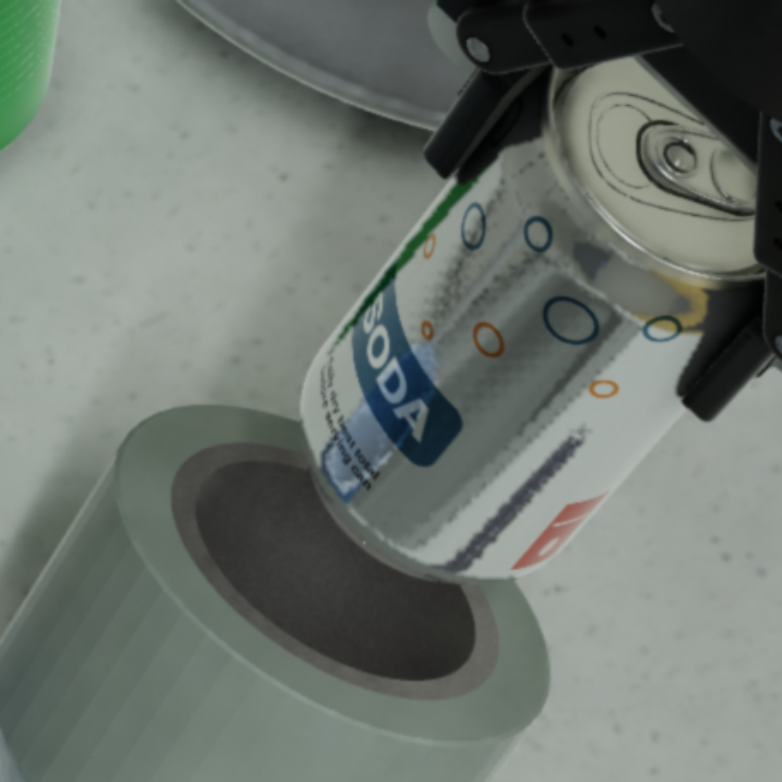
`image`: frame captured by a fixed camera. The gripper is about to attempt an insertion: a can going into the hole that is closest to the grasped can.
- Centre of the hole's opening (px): [336, 569]
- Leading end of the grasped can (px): [418, 476]
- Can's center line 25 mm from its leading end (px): [478, 403]
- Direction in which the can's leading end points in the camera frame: [-0.42, 0.52, 0.74]
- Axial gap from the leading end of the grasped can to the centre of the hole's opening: 30 mm
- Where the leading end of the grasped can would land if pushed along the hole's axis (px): [339, 596]

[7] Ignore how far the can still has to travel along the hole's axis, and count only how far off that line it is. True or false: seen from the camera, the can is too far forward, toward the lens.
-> True

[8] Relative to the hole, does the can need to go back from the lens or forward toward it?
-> Back from the lens, 8 mm.

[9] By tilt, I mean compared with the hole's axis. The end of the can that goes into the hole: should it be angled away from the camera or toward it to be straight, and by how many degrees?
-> Toward the camera, 19°

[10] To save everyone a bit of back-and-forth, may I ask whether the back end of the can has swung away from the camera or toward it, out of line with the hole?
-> Toward
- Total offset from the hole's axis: 9 mm
